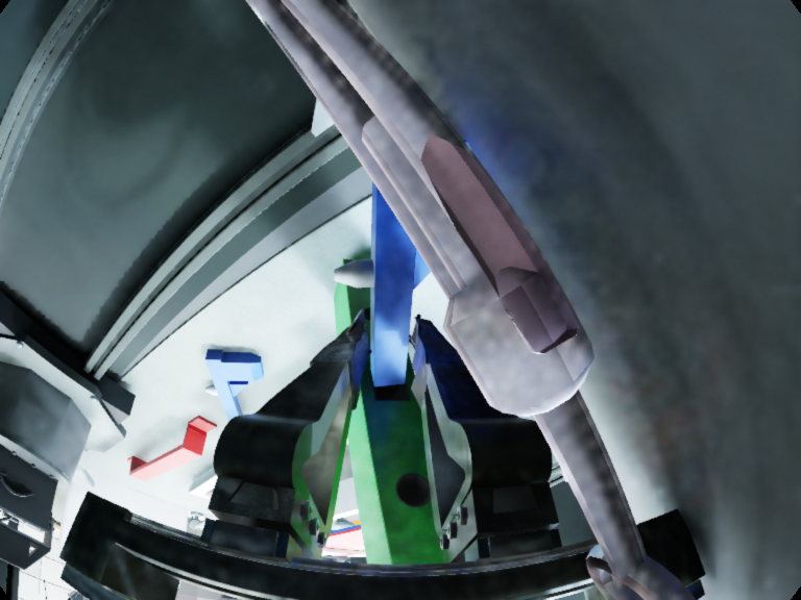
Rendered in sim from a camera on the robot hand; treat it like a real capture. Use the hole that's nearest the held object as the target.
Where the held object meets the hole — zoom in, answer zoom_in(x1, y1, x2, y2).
zoom_in(320, 270, 480, 430)
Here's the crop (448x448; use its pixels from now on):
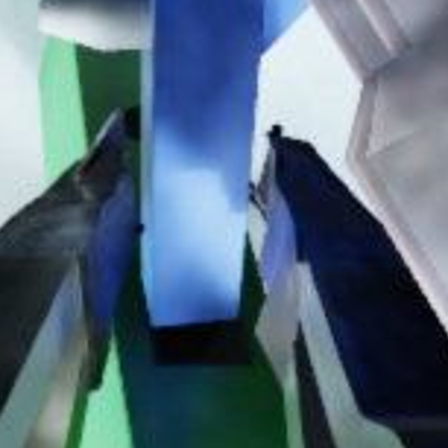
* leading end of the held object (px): [189, 297]
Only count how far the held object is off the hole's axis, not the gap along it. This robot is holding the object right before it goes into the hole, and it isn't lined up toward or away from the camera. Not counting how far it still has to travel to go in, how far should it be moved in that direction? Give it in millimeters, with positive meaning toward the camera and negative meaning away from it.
+1.5 mm
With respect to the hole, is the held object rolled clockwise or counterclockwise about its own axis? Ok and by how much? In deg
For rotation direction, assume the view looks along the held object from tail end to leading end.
clockwise, 2°
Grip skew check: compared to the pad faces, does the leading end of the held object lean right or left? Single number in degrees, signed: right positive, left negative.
0
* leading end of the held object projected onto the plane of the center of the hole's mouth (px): [181, 314]
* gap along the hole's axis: 4.8 mm
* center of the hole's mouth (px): [197, 329]
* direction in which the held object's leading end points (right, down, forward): [-0.05, 0.84, 0.55]
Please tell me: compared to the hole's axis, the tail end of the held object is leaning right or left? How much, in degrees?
left, 15°
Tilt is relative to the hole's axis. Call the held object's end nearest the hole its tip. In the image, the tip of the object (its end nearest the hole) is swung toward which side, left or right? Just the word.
right
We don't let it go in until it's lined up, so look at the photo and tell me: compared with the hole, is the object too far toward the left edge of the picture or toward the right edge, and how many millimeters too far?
Toward the left edge, 3.5 mm
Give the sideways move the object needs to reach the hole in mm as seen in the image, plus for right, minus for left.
+3.5 mm
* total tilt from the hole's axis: 15°
